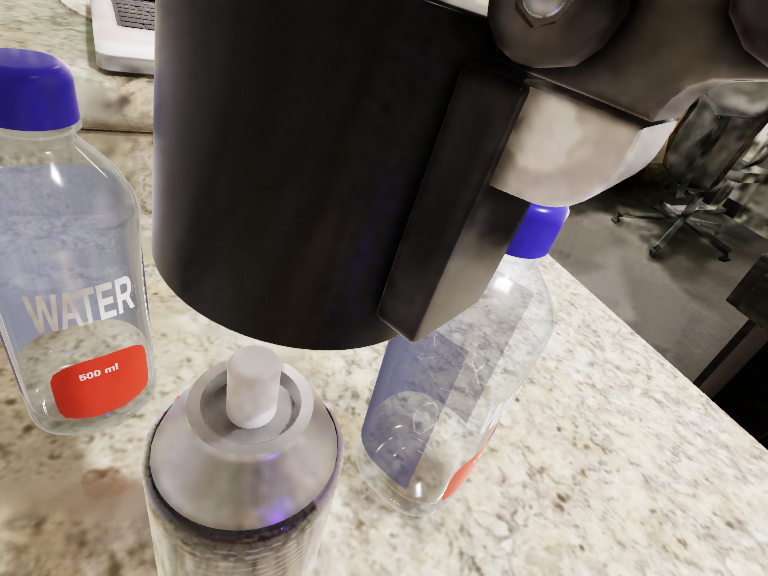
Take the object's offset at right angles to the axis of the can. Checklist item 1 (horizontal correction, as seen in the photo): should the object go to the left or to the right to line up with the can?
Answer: Left
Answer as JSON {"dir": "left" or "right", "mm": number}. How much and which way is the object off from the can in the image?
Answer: {"dir": "right", "mm": 7}
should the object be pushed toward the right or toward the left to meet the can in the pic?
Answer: toward the left
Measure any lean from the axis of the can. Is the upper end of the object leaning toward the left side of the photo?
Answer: No
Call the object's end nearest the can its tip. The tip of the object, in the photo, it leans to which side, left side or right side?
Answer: left
